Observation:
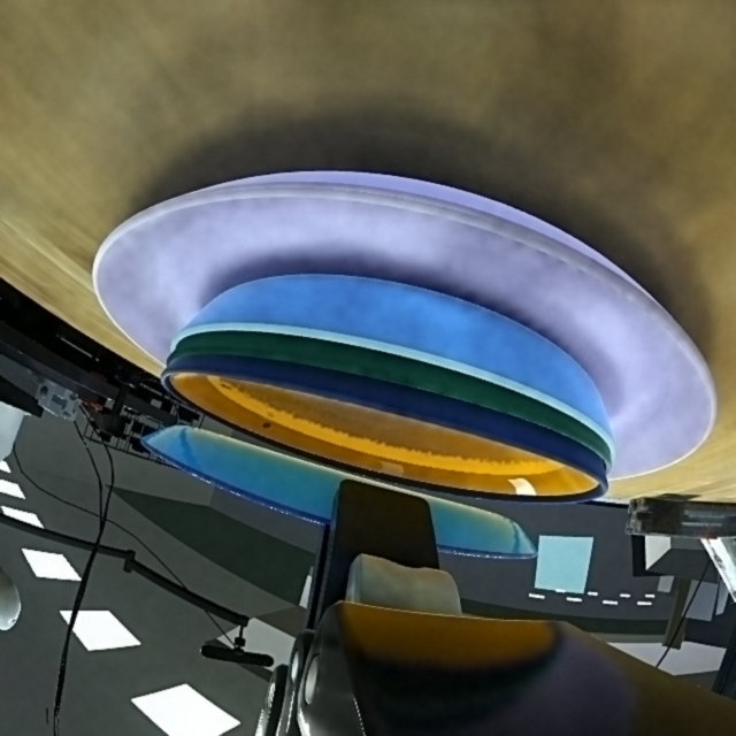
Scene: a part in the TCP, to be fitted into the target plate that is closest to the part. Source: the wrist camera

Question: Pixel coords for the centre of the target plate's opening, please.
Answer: [377, 460]

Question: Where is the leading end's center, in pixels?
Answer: [345, 479]

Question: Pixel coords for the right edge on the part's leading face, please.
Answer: [496, 516]

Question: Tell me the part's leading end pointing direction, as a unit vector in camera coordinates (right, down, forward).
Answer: [0.27, -0.90, 0.34]

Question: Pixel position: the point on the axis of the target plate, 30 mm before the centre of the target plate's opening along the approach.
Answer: [358, 528]

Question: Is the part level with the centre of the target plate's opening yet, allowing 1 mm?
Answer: no

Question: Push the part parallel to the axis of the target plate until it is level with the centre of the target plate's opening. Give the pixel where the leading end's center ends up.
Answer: [352, 456]

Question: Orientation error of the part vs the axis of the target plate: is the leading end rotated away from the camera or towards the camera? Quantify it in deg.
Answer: 1° away

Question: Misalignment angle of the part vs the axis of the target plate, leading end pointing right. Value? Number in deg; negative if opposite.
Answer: 0

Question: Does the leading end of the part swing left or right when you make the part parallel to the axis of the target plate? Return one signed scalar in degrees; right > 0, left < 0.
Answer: 0

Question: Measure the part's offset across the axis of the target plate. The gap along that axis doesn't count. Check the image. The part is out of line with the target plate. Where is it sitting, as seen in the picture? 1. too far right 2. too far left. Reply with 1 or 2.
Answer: 2

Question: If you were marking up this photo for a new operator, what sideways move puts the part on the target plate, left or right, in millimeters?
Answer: Right, 11 mm

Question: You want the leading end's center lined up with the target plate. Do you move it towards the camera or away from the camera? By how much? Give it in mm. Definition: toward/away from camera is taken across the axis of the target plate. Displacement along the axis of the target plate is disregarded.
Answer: Unclear from this view: probably between 24 mm towards and 4 mm towards. I'd look again from closer, or from another side.
